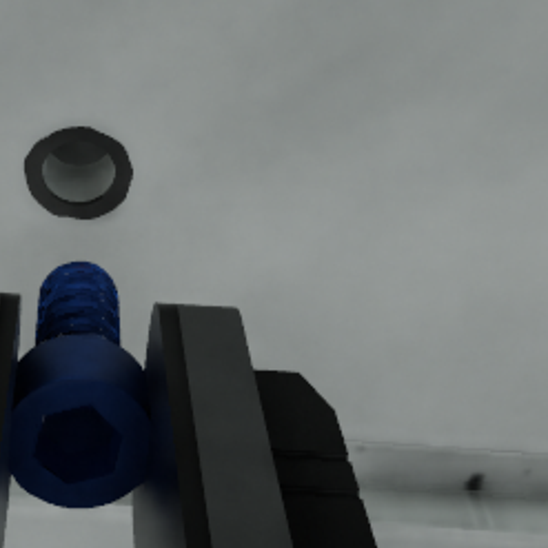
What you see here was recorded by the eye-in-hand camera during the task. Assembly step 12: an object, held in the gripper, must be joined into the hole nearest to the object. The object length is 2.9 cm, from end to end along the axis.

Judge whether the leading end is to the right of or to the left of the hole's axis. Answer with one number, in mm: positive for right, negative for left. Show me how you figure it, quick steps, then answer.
Leading end at (78, 297), hole at (78, 174)
Gap along the axis ≈ 25.9 mm
Pushed straight in, it lands at (80, 172)
Its miss has a component of 2.0 px right
Scale that way ≈ 8.37 px/mm
Offset = 2.0 / 8.37 = 0.2 mm
Final answer: 0.2

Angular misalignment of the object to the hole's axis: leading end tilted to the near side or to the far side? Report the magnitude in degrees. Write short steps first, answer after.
If it were straight, the object would be seen about 35° from end-on
It's seen about 25° from end-on
Its back end leans 35 - 25 = 10° to the near side, so its leading end points to the far side
Final answer: 10° to the far side

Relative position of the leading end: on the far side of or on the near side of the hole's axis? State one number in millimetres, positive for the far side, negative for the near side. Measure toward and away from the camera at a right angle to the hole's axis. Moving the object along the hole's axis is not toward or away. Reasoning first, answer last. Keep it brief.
Leading end at (78, 297), hole at (78, 174)
Gap along the axis ≈ 25.9 mm
Pushed straight in, it lands at (80, 172)
Its miss has a component of 1.3 px to the near side
Scale that way ≈ 7.32 px/mm
Offset = 1.3 / 7.32 = 0.2 mm
Final answer: -0.2

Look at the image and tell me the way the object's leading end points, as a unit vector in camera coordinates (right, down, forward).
[0.05, -0.42, 0.90]

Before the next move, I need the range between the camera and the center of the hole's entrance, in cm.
14.9 cm

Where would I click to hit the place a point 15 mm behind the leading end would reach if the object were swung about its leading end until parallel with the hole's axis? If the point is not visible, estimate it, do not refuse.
(77, 390)
